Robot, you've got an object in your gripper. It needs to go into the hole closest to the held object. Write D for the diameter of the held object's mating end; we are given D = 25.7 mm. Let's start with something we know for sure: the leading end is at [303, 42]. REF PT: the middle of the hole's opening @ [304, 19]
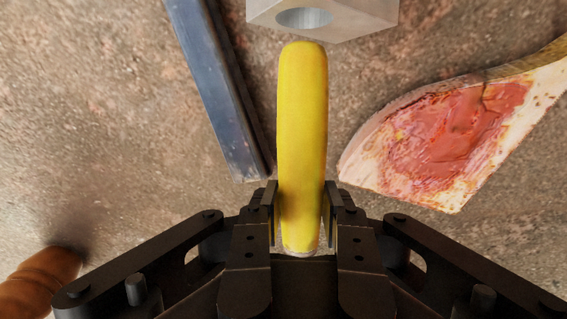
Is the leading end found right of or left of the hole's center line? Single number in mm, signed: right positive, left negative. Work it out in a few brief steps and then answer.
Leading end at [303, 42], hole at [304, 19]
Gap along the axis ≈ 10.4 mm
Pushed straight in, it lands at [304, 20]
Its miss has a component of 0.1 px right
Scale that way ≈ 2.02 px/mm
Offset = 0.1 / 2.02 = 0.0 mm
Final answer: 0.0

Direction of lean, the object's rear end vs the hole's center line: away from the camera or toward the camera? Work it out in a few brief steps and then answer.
If it were straight, the object would be seen about 75° from end-on
It's seen about 78° from end-on
Its rear end leans 78 - 75 = 3° away from the camera, so its leading end points toward the camera
Final answer: Away

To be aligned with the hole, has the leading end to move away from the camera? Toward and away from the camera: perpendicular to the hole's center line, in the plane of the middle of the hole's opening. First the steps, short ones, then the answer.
Leading end at [303, 42], hole at [304, 19]
Gap along the axis ≈ 10.4 mm
Pushed straight in, it lands at [304, 20]
Its miss has a component of 1.8 px away from the camera
Scale that way ≈ 0.74 px/mm
Offset = 1.8 / 0.74 = 2.4 mm
Final answer: No
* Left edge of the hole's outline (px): [275, 19]
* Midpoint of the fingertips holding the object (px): [301, 199]
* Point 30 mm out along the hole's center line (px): [302, 82]
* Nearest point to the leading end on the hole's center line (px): [303, 41]
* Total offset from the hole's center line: 2.4 mm
